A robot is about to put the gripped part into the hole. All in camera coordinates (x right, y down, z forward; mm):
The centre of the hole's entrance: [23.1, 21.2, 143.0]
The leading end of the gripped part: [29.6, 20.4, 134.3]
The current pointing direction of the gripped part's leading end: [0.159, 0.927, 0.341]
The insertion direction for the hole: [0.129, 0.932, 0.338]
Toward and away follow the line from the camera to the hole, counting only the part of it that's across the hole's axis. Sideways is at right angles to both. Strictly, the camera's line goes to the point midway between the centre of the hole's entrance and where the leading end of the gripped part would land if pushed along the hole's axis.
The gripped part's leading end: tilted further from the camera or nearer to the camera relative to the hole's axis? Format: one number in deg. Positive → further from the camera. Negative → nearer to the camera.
0.5
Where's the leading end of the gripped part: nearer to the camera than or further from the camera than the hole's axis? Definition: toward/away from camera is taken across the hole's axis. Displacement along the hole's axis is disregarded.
Nearer
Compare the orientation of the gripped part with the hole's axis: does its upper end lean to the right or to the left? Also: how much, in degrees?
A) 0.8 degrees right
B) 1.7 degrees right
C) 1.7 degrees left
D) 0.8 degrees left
C
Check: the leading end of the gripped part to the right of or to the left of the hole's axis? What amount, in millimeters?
Right, 8.0 mm
